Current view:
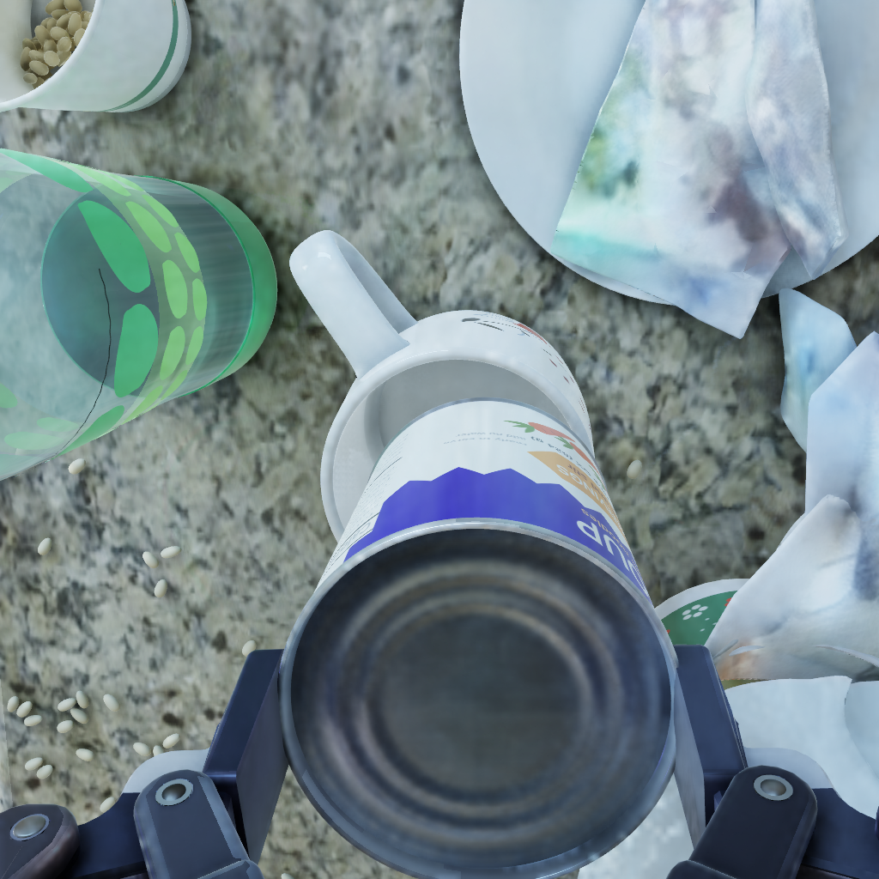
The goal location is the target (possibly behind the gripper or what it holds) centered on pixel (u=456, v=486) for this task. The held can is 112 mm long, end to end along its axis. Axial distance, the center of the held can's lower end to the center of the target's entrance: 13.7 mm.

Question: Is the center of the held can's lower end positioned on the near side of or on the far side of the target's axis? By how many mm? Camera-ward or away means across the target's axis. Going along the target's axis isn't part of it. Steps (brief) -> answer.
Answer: Leading end at (485, 517), target at (456, 486)
Gap along the axis ≈ 13.7 mm
Pushed straight in, it lands at (486, 503)
Its miss has a component of 14.3 px to the far side
Scale that way ≈ 2.99 px/mm
Offset = 14.3 / 2.99 = 4.8 mm
Answer: 4.8 mm to the far side

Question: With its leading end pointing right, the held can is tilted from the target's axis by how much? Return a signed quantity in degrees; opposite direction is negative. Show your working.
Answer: Leading end at (485, 517)
50 mm back along its center line: (483, 582)
If it were straight, that would be at (482, 579)
The difference has a component of 1.2 px right
At about 3.99 px/mm, that's 1.2 / 3.99 = 0.3 mm
Its rear end leans asin(0.3 / 50) = 0° that way
Answer: 0

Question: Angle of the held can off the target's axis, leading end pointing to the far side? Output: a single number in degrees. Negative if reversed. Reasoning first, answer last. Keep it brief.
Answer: Leading end at (485, 517)
50 mm back along its center line: (483, 582)
If it were straight, that would be at (482, 579)
The difference has a component of 2.0 px to the far side
At about 3.73 px/mm, that's 2.0 / 3.73 = 0.5 mm
Its rear end leans asin(0.5 / 50) = 1° that way, so its leading end points to the near side
Answer: -1

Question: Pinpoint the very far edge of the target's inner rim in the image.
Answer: (443, 605)

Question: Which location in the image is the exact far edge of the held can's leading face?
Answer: (472, 629)

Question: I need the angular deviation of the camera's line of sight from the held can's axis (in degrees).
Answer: 19

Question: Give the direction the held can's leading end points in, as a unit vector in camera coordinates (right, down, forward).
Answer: [0.06, -0.24, 0.97]

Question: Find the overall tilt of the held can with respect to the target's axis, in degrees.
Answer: 1
